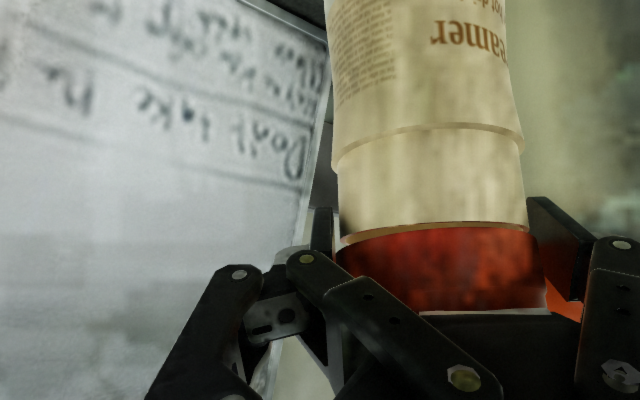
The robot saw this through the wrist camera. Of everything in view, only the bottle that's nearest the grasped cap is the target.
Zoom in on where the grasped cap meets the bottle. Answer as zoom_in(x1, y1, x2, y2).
zoom_in(240, 60, 580, 400)
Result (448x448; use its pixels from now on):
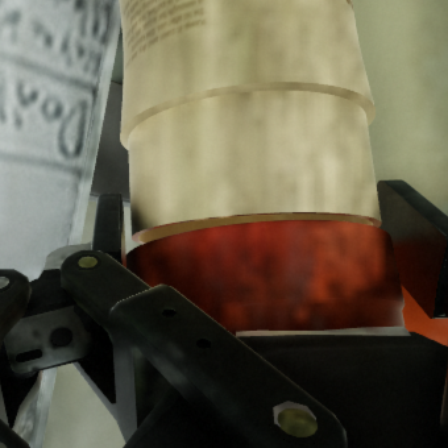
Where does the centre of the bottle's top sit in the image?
[248, 235]
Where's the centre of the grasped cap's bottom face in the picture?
[250, 253]
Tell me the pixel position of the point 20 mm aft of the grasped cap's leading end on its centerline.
[258, 323]
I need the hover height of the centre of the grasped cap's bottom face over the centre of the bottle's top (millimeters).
5 mm
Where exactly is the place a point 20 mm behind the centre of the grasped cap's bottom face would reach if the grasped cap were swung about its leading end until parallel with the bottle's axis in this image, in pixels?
[256, 323]
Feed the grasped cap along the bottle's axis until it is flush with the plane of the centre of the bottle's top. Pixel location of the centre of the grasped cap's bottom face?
[248, 236]
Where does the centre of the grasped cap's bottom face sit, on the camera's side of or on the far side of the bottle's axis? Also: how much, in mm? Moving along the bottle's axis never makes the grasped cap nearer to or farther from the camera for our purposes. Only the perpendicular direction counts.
Can't tell exactly from this view: probably between 3 mm to the camera's side and 9 mm to the far side. I'd look again from closer, or from another side.
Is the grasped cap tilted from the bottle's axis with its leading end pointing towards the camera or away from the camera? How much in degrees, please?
away, 5°
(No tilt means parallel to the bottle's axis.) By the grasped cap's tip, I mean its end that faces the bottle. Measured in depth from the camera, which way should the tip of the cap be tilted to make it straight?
Toward the camera
